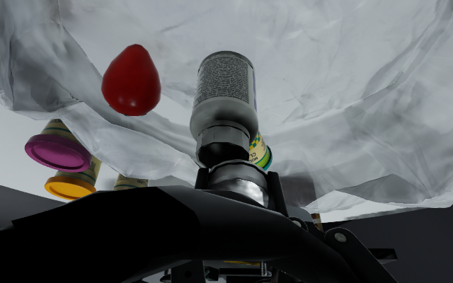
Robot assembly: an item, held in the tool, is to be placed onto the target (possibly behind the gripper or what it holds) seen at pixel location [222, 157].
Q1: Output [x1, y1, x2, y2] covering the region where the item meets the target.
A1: [150, 110, 290, 250]
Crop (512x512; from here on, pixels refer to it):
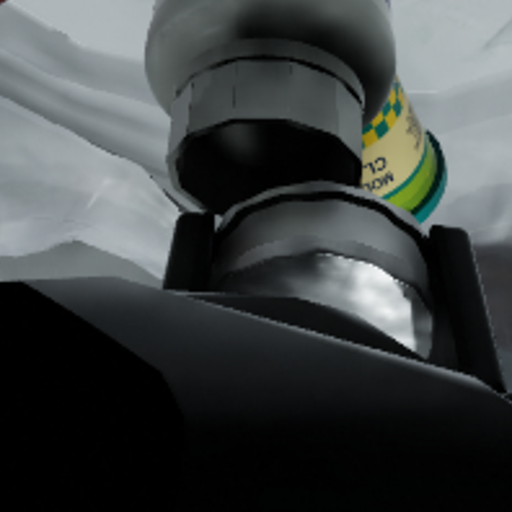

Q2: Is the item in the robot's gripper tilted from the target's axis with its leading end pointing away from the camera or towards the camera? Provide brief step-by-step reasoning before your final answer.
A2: If it were straight, the item would be seen about 63° from end-on
It's seen about 46° from end-on
Its rear end leans 63 - 46 = 17° towards the camera, so its leading end points away from the camera
Answer: Away

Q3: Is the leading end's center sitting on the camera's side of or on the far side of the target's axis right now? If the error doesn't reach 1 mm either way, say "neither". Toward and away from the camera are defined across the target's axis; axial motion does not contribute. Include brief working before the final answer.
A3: Leading end at (319, 267), target at (264, 175)
Gap along the axis ≈ 10.9 mm
Pushed straight on, it lands at (319, 213)
Its miss has a component of 36.4 px away from the camera
Scale that way ≈ 2.96 px/mm
Offset = 36.4 / 2.96 = 12.3 mm
Answer: Far side

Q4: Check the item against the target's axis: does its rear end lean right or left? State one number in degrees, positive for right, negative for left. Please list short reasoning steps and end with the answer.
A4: Leading end at (319, 267)
10 mm back along its center line: (317, 311)
If it were straight, that would be at (318, 321)
The difference has a component of 1.6 px left
At about 6.0 px/mm, that's 1.6 / 6.0 = 0.3 mm
Its rear end leans asin(0.3 / 10) = 2° that way, so its leading end points right
Answer: -2

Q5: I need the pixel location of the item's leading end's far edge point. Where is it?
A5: (314, 341)

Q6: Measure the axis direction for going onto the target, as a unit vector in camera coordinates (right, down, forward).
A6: [0.03, -0.80, 0.59]

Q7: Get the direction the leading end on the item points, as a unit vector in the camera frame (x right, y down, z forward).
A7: [0.06, -0.60, 0.80]
